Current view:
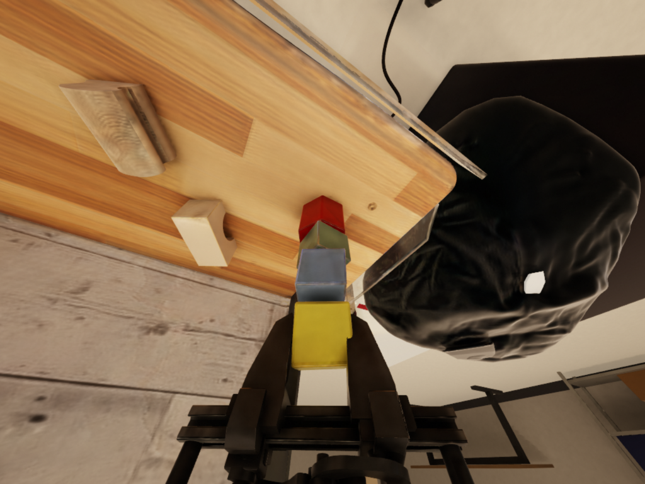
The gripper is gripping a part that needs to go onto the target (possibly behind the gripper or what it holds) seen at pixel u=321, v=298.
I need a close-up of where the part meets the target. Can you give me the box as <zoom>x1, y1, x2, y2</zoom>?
<zoom>210, 250, 370, 410</zoom>
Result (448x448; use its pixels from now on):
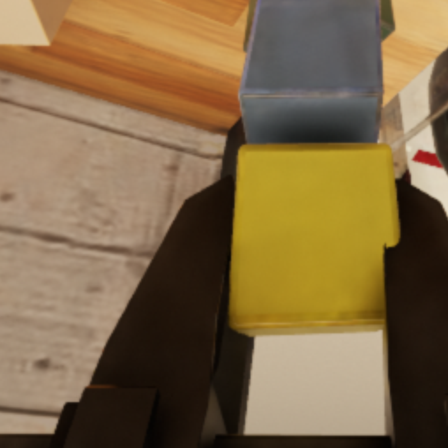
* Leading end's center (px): (310, 164)
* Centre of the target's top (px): (312, 135)
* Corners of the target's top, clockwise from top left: (236, 94), (385, 92), (376, 170), (249, 171)
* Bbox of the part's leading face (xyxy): [238, 140, 392, 184]
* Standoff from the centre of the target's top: 5.6 mm
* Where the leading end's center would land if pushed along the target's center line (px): (310, 140)
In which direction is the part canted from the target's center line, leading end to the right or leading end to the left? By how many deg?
Left, 2°
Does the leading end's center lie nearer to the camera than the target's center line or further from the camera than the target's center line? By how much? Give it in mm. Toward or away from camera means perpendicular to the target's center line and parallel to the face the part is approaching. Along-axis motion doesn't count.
Further, 2.0 mm
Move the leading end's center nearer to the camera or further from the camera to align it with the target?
Nearer
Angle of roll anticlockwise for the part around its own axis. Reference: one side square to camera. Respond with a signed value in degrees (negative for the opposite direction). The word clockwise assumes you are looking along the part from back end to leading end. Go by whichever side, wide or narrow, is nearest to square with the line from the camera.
-4
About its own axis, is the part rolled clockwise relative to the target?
Yes
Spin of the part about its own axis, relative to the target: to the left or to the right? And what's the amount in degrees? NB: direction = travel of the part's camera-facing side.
Right, 5°
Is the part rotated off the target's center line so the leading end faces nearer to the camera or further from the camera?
Nearer
